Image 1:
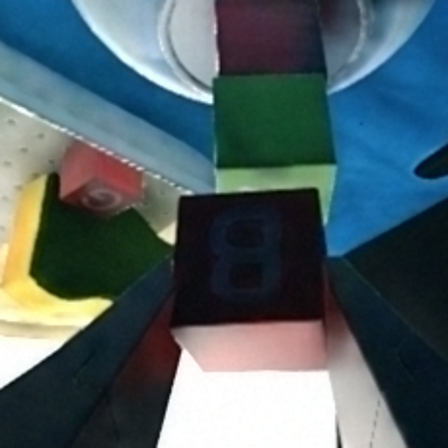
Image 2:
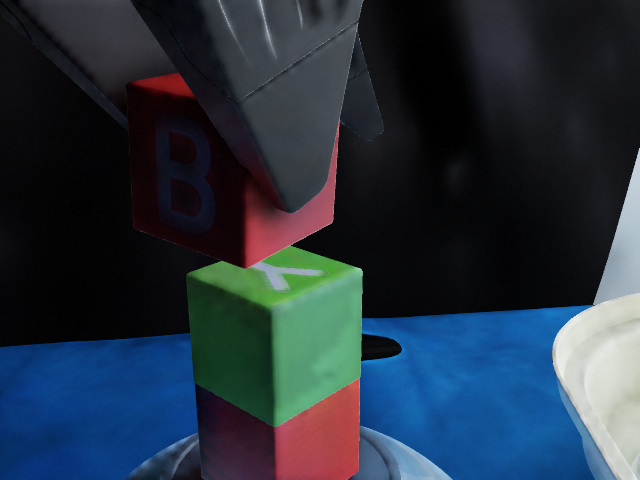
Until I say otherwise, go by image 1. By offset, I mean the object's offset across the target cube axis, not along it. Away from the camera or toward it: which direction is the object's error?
Toward the camera.
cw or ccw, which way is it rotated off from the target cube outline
ccw
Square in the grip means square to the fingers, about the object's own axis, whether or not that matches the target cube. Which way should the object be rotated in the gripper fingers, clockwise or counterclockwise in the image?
Clockwise
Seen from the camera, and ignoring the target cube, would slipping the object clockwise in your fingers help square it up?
Yes
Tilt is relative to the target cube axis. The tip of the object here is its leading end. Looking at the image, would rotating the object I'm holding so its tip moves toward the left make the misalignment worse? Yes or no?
No
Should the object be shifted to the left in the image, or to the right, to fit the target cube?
It should be shifted to the right.
